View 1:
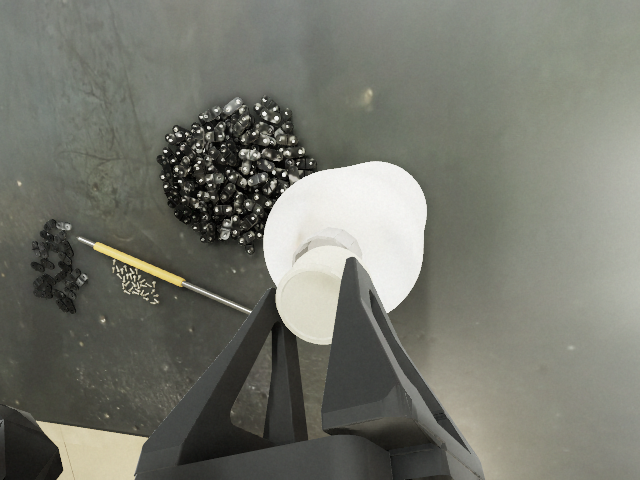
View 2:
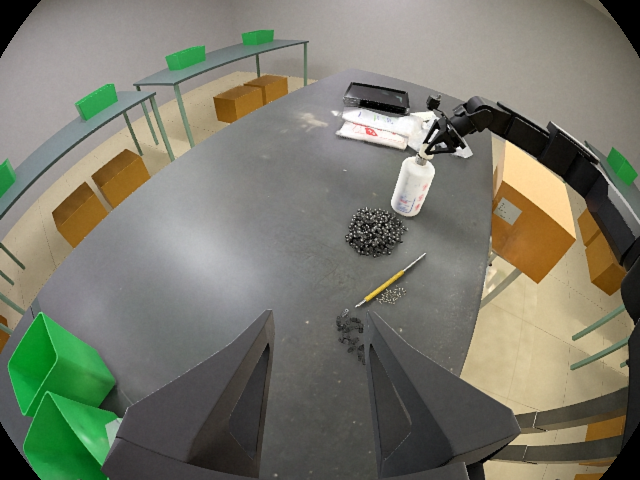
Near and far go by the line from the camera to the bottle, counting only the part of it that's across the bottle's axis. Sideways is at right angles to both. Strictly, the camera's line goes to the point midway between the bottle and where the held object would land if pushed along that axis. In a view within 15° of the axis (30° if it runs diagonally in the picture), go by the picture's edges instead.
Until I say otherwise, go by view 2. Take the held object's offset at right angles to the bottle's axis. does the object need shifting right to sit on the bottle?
no
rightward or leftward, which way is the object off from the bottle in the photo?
rightward
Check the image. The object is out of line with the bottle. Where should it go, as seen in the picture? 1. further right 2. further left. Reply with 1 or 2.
2
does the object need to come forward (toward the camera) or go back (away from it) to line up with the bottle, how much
forward, 4.4 mm
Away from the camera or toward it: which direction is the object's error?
Away from the camera.
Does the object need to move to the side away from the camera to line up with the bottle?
No
